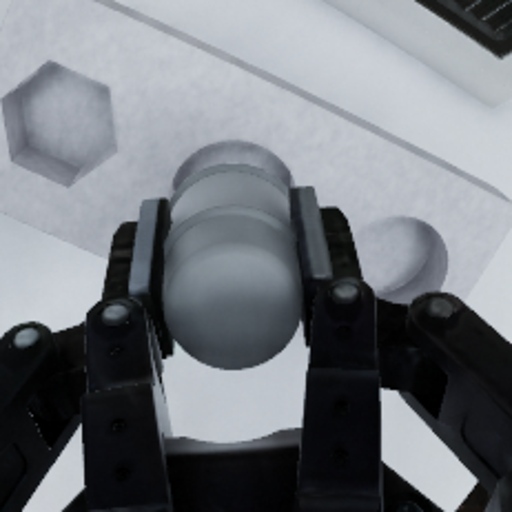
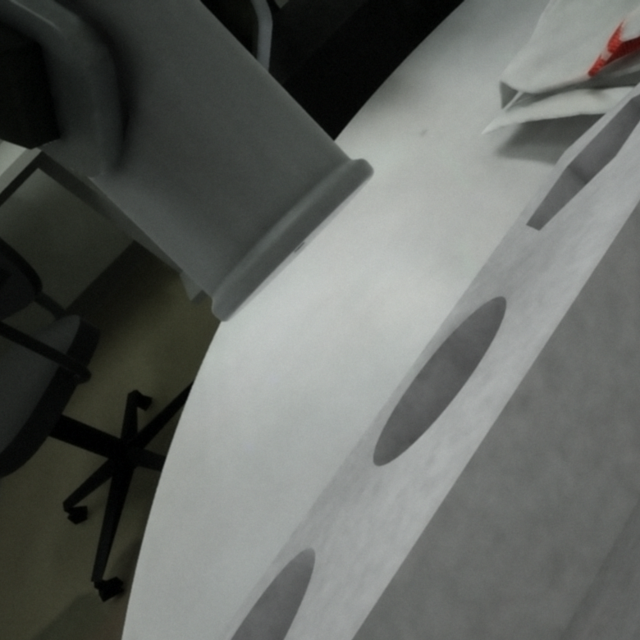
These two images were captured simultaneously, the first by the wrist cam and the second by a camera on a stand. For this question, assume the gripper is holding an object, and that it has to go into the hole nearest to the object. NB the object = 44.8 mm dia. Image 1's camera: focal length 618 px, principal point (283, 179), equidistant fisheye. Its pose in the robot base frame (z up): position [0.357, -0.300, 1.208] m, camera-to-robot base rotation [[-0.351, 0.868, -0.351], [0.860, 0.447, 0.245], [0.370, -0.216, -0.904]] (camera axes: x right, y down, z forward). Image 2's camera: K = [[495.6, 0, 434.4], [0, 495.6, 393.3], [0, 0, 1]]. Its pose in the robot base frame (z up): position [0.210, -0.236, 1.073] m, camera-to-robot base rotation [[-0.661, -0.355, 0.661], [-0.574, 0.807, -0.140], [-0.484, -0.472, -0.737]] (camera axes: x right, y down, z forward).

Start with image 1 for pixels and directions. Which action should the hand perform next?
Swing the object's rear end 11 degrees away from the camera, pivoting on its leading end. Move the object 0.0058 m away from the camera. Then guide it straight in.
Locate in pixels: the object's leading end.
(232, 232)
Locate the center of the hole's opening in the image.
(233, 203)
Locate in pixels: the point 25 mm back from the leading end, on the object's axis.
(233, 252)
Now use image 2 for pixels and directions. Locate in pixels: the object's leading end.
(302, 250)
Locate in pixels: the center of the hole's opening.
(435, 379)
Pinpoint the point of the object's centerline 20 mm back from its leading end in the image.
(226, 172)
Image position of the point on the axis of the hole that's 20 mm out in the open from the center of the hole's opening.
(368, 327)
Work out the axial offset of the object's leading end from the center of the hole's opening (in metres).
0.0409
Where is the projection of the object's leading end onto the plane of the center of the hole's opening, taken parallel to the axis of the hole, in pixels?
(450, 366)
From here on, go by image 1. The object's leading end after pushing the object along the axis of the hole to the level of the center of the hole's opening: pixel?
(230, 188)
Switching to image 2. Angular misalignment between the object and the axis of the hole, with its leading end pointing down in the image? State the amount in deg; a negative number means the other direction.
8
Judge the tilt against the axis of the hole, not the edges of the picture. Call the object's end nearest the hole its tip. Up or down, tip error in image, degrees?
Down 8°
